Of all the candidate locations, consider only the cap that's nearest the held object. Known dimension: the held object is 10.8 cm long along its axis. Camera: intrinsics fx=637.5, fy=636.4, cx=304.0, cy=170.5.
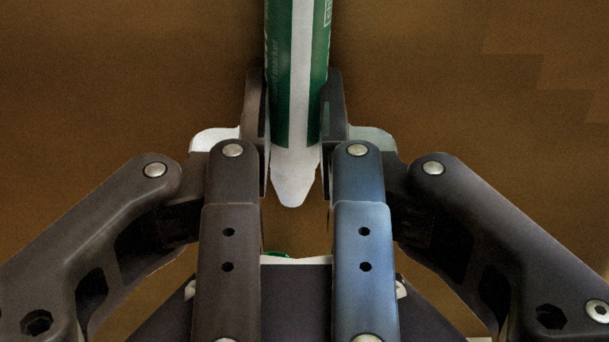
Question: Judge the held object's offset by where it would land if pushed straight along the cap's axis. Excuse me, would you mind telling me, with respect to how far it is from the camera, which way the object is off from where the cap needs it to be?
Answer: Too far from the camera
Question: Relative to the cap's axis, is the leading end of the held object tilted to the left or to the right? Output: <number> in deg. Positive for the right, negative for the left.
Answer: -0.6
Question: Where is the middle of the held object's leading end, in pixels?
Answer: (291, 199)
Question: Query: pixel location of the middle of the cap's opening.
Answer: (273, 267)
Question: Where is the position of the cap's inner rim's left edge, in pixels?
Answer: (252, 266)
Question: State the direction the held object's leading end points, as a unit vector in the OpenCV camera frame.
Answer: [-0.04, 0.77, 0.64]
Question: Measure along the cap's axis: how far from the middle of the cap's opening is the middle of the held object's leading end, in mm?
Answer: 30.9 mm
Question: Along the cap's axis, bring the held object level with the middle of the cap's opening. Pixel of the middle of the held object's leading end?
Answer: (290, 262)
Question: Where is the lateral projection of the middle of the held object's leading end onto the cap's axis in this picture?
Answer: (272, 203)
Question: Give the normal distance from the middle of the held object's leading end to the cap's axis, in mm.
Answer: 6.6
